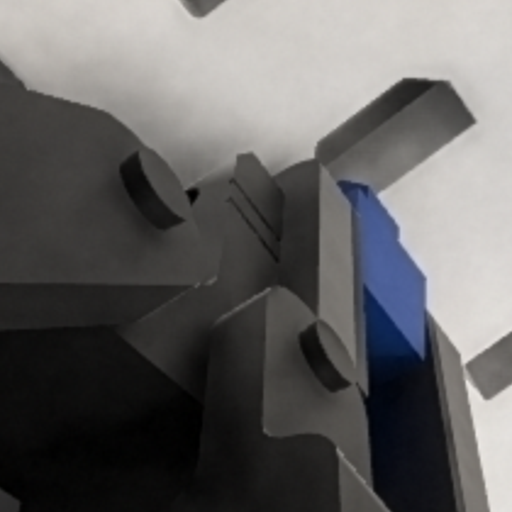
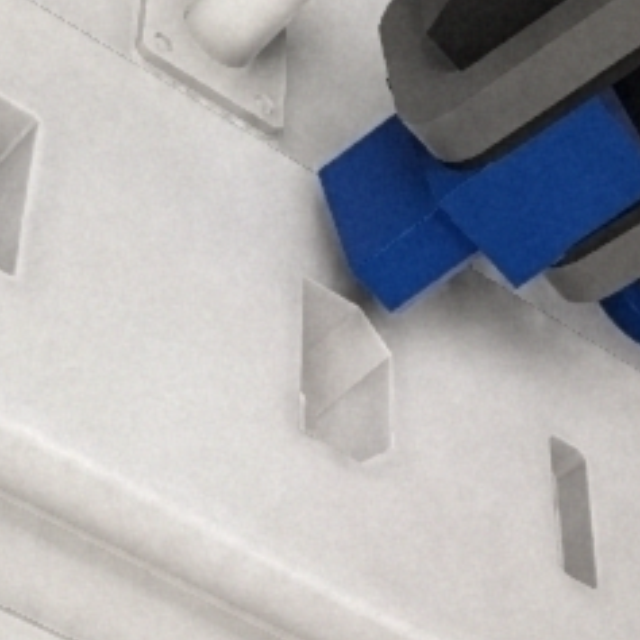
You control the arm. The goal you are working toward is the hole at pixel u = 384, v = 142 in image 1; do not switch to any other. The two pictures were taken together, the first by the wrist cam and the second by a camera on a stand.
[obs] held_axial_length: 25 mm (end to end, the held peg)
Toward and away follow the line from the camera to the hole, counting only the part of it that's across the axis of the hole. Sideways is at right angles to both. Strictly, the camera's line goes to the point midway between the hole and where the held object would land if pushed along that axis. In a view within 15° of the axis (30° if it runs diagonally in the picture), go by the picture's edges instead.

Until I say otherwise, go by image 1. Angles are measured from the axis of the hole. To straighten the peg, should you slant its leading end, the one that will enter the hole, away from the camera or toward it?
toward
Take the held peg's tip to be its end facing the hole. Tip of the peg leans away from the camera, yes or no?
Yes
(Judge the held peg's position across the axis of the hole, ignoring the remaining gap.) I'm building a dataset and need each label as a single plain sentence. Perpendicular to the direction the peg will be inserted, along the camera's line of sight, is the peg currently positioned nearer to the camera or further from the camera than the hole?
It is positioned further from the camera.
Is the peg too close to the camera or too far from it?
Too far
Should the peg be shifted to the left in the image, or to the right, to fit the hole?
It should be shifted to the right.
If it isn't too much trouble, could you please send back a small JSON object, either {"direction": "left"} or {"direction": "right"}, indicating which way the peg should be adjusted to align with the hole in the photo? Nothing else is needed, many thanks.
{"direction": "right"}
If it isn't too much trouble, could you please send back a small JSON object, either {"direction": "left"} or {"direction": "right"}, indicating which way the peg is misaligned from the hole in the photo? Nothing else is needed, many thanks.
{"direction": "left"}
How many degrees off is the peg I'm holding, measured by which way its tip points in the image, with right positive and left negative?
16°
